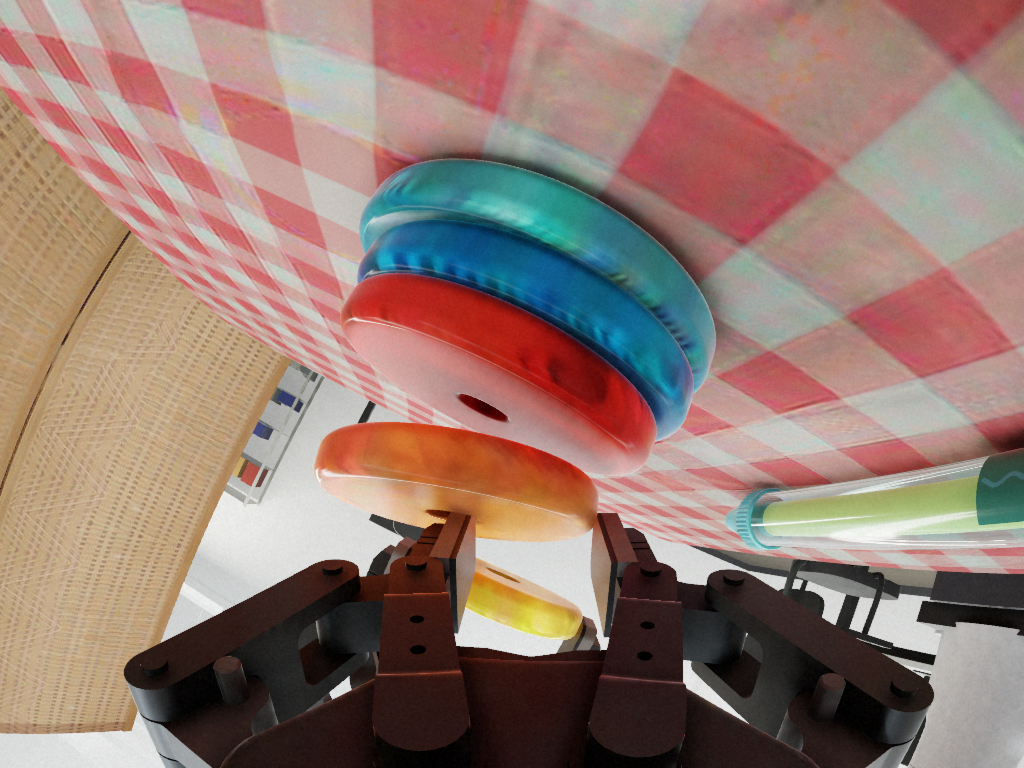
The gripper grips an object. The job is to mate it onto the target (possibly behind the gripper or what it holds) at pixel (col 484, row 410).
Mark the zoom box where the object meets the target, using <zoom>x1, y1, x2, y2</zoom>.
<zoom>100, 208, 660, 768</zoom>
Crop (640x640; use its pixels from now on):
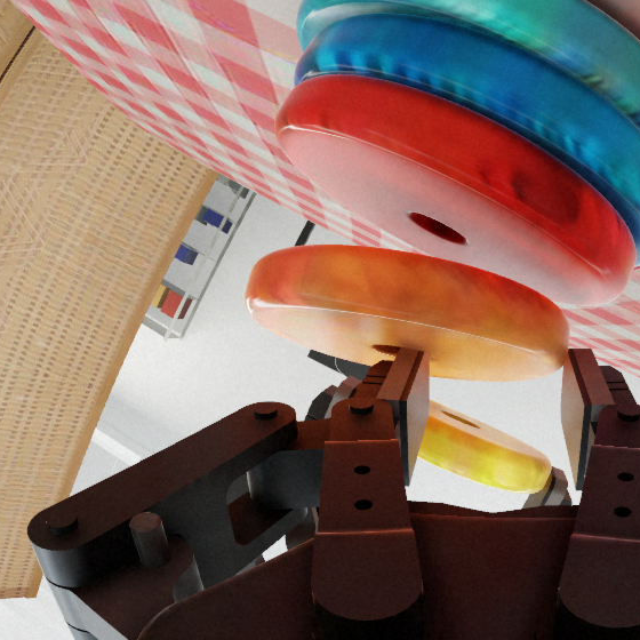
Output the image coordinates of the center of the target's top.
(439,231)
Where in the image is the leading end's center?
(410,300)
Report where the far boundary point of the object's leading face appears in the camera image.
(402,330)
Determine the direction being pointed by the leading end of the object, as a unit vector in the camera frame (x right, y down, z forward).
[0.14, -0.89, 0.42]
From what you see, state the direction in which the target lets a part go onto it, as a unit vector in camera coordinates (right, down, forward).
[0.42, -0.87, 0.26]
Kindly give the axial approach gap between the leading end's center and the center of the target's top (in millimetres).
18.2
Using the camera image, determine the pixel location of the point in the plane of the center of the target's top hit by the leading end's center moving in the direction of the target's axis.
(438,242)
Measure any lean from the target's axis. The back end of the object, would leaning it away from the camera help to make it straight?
Yes
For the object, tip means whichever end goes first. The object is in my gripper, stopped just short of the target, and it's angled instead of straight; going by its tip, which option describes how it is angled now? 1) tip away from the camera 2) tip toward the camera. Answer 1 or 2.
1
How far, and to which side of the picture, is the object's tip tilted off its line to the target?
15° to the left
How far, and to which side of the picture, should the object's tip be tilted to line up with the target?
15° to the right
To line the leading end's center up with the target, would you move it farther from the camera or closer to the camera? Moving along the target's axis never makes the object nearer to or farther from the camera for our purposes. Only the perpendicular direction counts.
closer
